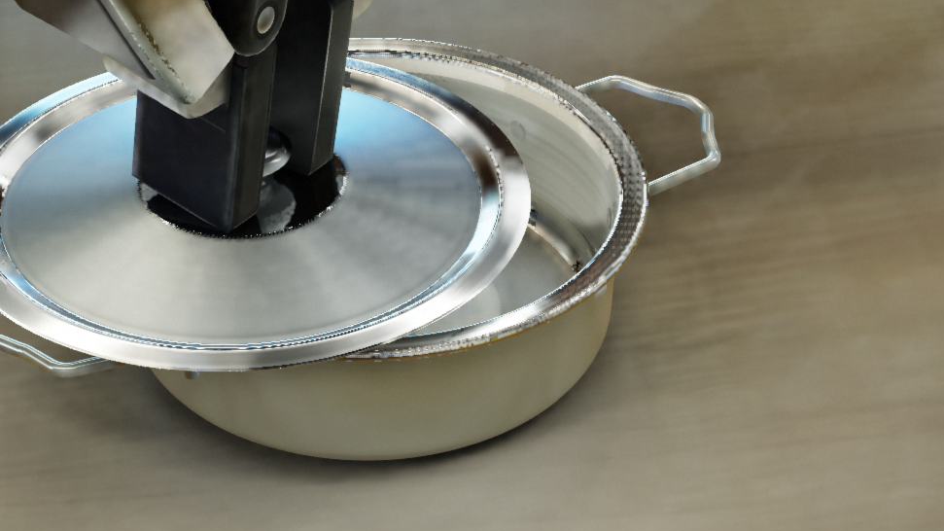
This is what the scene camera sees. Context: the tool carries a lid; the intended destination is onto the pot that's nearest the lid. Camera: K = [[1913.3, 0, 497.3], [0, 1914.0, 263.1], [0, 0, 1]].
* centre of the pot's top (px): [370, 176]
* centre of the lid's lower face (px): [243, 200]
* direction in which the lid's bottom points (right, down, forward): [-0.03, 0.81, 0.58]
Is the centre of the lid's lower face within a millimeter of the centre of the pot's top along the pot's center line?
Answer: no
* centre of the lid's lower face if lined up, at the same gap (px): [370, 156]
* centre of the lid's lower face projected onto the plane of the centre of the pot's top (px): [245, 220]
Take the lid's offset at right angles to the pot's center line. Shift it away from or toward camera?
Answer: Away
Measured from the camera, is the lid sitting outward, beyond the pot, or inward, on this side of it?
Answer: Inward
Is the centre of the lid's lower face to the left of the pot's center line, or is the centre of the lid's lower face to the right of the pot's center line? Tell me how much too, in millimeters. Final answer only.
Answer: left, 22.2 mm
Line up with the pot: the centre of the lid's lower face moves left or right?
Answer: right
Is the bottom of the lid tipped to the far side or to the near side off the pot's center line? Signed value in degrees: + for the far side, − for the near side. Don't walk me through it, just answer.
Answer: -1
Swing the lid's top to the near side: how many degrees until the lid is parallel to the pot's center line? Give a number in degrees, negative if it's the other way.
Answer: 1
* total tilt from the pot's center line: 1°
